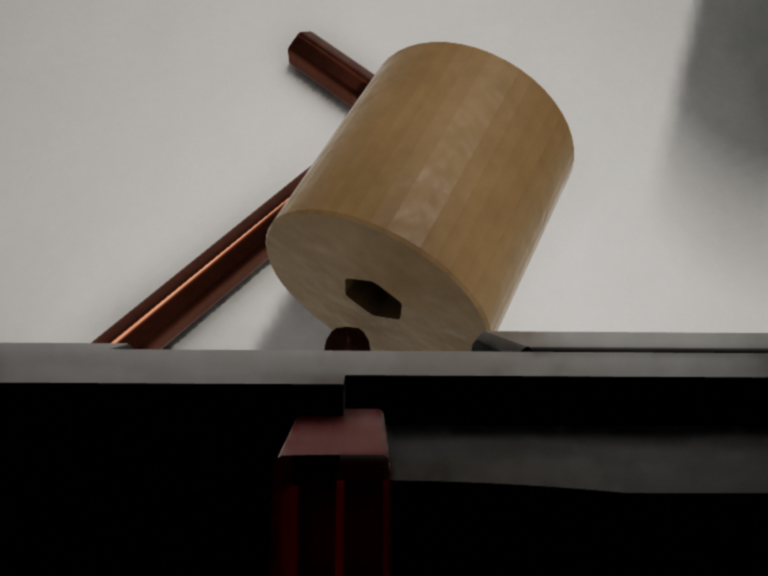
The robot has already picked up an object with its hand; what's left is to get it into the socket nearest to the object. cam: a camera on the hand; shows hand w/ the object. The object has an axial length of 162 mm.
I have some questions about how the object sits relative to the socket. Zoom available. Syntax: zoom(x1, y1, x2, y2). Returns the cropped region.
zoom(310, 230, 460, 380)
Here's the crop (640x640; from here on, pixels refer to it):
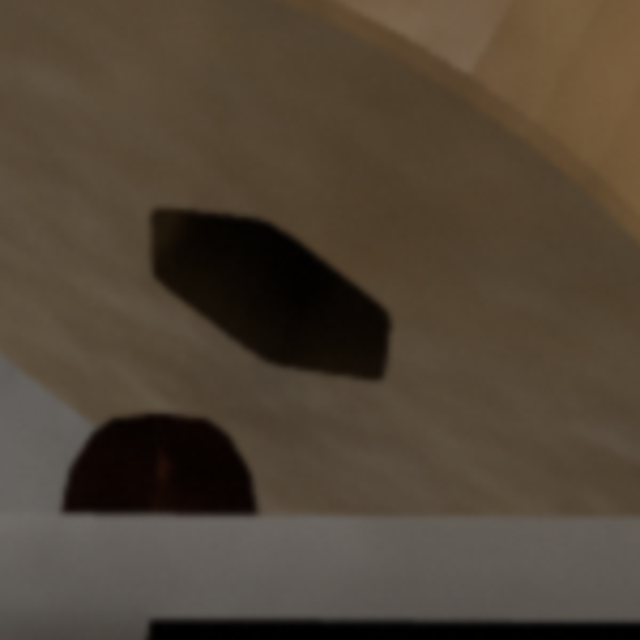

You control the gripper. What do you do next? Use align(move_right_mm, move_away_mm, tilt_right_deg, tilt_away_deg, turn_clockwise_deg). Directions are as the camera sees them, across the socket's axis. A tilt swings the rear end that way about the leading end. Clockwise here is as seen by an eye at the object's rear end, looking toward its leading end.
align(1.1, -4.1, -28, -10, 0)
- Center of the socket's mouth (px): [268, 295]
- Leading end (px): [161, 424]
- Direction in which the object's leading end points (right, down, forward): [0.01, -0.96, 0.26]
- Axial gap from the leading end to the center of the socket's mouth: 5 mm
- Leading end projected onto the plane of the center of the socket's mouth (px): [222, 319]
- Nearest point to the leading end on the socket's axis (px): [207, 402]
